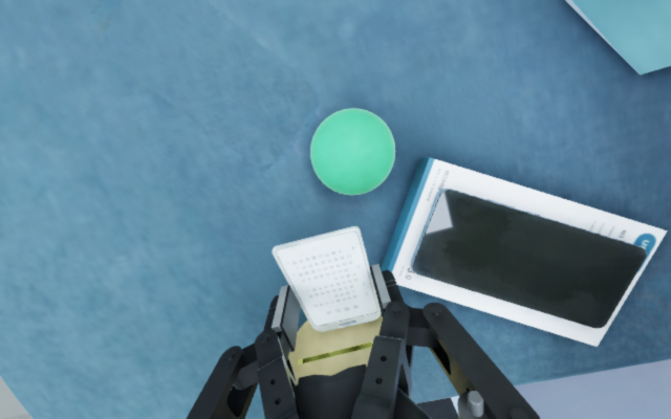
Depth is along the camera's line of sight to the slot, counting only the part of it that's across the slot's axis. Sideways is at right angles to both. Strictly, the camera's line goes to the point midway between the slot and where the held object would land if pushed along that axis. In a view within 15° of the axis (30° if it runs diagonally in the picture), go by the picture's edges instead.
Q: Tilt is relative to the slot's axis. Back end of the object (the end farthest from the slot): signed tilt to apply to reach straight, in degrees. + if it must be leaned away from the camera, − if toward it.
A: 3°

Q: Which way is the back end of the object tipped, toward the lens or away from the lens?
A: Toward the lens

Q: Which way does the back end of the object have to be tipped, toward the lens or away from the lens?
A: Away from the lens

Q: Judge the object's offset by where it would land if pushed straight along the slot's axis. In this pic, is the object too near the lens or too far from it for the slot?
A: Too far

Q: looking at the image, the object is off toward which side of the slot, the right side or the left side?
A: the right side

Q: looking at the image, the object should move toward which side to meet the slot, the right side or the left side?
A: the left side

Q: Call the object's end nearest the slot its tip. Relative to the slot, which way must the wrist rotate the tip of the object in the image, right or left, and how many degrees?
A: Right, 3 degrees

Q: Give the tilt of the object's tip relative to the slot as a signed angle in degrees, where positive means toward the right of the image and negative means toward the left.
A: -3°
